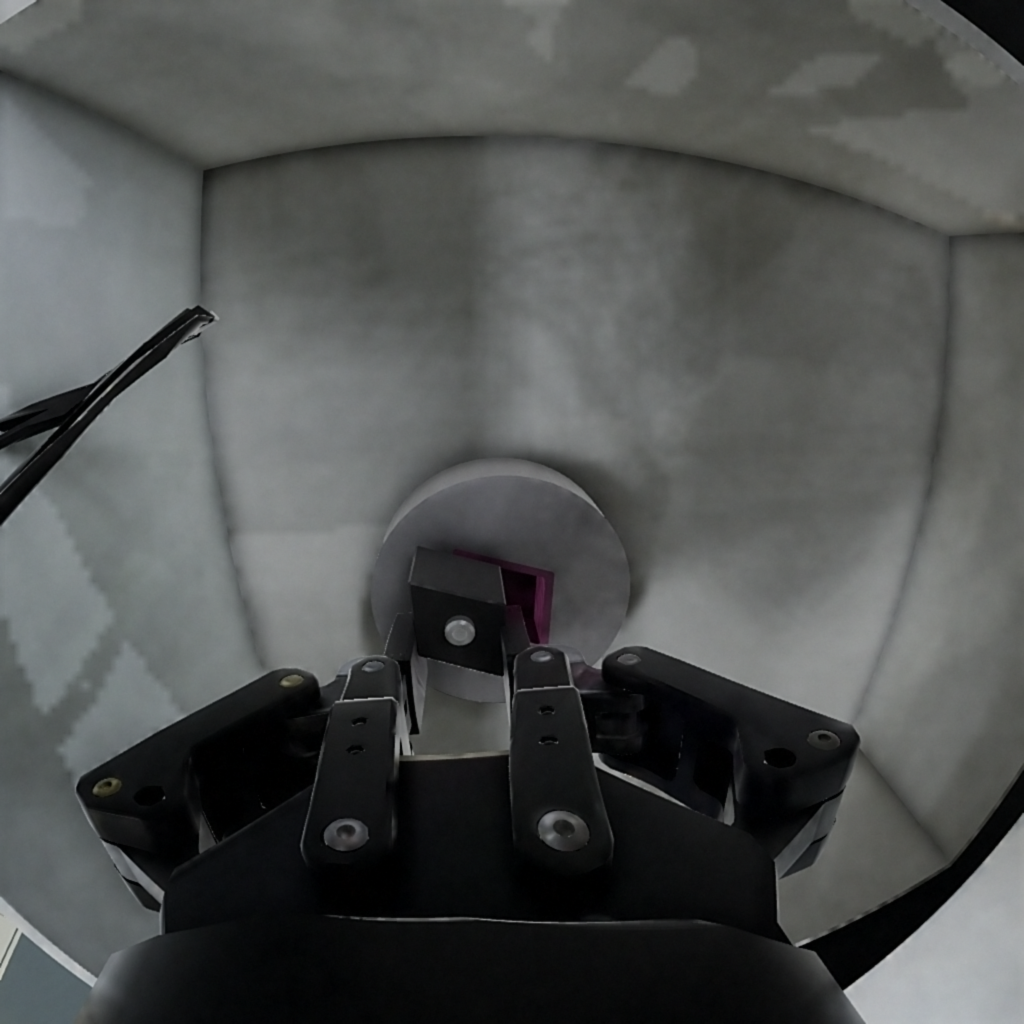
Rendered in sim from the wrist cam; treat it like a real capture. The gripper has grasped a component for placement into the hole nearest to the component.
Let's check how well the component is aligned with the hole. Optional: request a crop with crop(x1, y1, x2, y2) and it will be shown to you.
crop(340, 420, 660, 740)
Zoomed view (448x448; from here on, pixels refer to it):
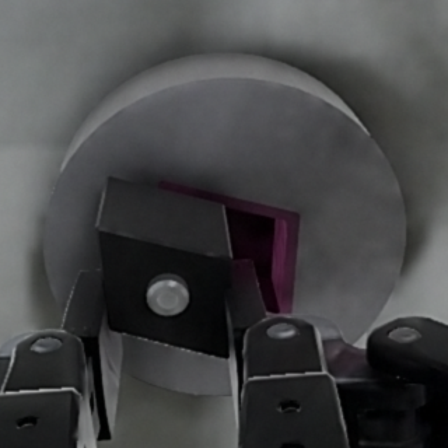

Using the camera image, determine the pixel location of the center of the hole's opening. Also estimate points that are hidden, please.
[228, 257]

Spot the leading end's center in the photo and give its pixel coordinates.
[165, 239]

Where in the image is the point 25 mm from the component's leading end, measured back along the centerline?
[165, 299]

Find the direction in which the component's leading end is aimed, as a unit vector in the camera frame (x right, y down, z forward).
[-0.09, -0.32, 0.94]

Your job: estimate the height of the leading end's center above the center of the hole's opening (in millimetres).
4.2 mm

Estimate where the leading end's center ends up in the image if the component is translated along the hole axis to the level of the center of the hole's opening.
[165, 230]

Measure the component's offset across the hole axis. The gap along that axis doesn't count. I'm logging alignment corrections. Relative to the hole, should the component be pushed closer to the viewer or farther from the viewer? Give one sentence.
It should be pushed farther from the viewer.

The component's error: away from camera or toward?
Toward the camera.

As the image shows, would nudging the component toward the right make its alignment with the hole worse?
No

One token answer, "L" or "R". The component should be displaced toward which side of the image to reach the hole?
R
